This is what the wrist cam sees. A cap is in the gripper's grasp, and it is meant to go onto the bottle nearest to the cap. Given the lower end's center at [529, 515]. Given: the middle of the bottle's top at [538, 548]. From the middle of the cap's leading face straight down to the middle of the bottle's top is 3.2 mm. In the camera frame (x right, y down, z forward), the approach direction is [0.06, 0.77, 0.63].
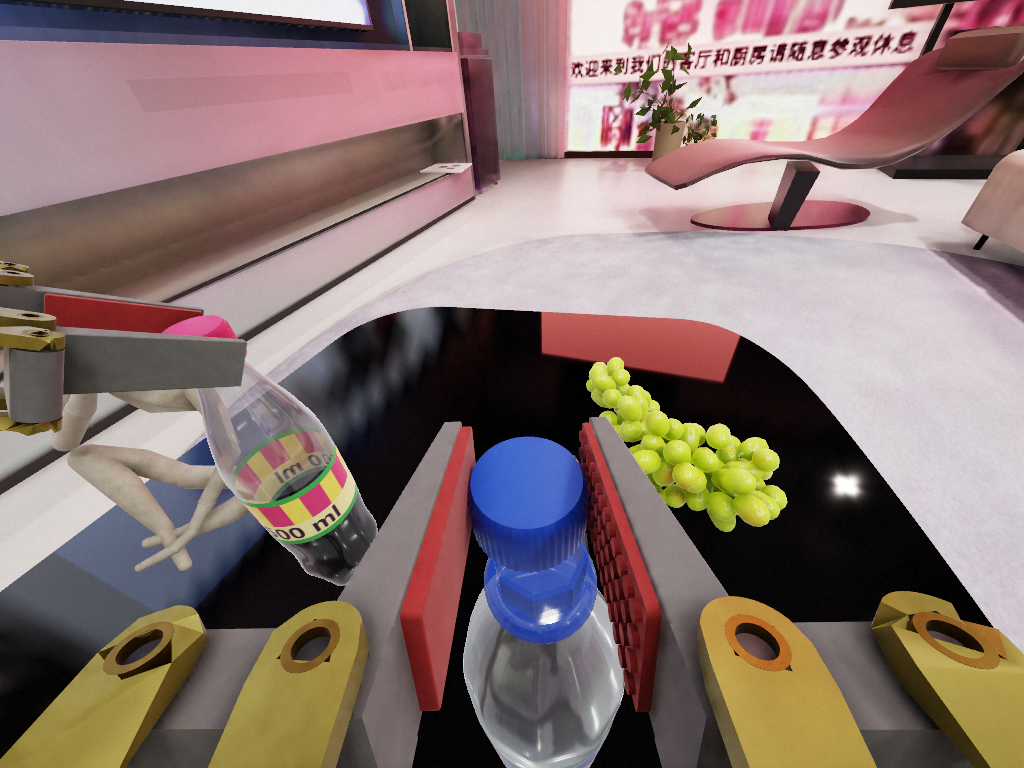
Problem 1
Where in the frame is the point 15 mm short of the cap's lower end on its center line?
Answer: [526, 480]

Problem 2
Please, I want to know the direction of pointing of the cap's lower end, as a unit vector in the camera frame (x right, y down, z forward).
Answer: [0.07, 0.79, 0.62]

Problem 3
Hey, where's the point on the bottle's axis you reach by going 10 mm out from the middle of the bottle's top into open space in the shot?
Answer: [537, 528]

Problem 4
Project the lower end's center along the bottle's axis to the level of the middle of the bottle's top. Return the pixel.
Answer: [529, 521]

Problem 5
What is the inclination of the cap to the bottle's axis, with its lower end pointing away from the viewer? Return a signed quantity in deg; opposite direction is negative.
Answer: -1.4

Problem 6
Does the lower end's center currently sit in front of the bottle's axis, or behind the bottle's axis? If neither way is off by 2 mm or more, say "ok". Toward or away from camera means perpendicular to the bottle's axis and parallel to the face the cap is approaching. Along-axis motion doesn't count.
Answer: behind

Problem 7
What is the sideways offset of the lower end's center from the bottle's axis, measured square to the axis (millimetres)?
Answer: 8.0 mm
